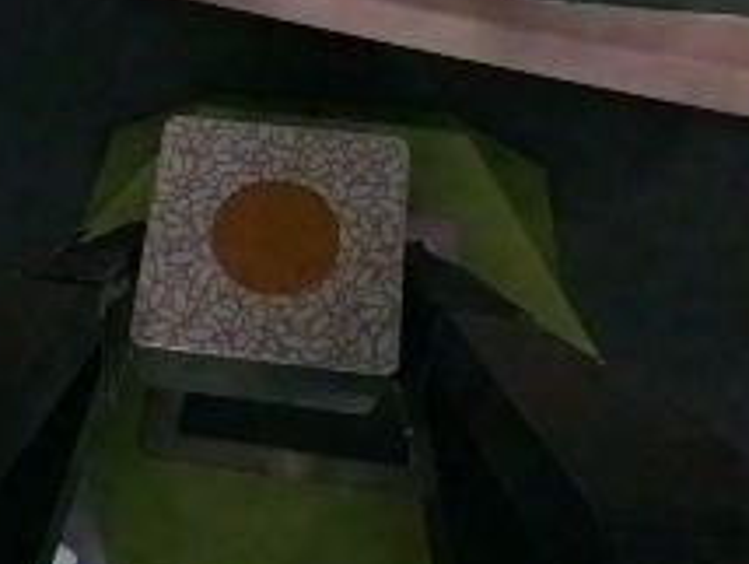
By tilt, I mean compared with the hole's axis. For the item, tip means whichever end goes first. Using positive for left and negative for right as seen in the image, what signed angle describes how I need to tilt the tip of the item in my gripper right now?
-4°
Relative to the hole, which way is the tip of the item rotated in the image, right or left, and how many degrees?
Left, 4 degrees
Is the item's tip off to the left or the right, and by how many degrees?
The left, 4°
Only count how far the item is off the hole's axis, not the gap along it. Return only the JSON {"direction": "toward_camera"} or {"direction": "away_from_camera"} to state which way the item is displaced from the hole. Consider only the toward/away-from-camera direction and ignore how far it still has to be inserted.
{"direction": "away_from_camera"}
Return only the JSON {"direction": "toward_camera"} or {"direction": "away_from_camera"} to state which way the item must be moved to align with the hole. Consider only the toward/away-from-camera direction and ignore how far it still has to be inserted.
{"direction": "toward_camera"}
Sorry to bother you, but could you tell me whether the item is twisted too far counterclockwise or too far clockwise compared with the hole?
Counterclockwise
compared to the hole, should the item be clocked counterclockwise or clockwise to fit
clockwise
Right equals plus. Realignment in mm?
6.4 mm
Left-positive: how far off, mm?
6.4 mm
